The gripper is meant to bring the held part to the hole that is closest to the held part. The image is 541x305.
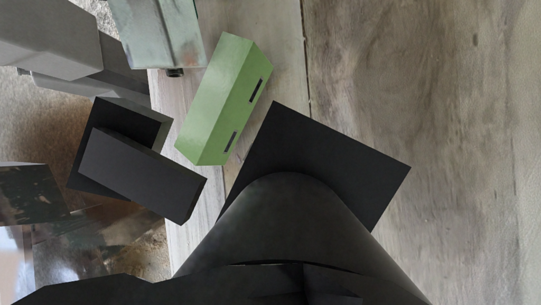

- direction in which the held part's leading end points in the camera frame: [-0.77, -0.51, 0.38]
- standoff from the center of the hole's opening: 33 mm
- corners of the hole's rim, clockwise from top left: [233, 131], [237, 132], [227, 152], [223, 151]
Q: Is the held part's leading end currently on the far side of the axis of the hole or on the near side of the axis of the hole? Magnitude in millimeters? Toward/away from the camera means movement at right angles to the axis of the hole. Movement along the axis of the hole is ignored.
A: near side, 6 mm
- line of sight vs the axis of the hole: 53.5°
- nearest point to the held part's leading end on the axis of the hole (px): [248, 154]
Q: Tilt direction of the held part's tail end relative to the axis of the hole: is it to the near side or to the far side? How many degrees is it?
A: far side, 0.8°
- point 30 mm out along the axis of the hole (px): [246, 153]
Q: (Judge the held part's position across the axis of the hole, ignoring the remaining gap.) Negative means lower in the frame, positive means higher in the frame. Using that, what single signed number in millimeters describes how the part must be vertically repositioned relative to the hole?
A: -3 mm
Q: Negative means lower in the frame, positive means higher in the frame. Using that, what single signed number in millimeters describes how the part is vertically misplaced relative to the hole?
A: +3 mm
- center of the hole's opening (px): [230, 142]
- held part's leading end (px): [247, 151]
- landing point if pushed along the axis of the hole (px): [229, 138]
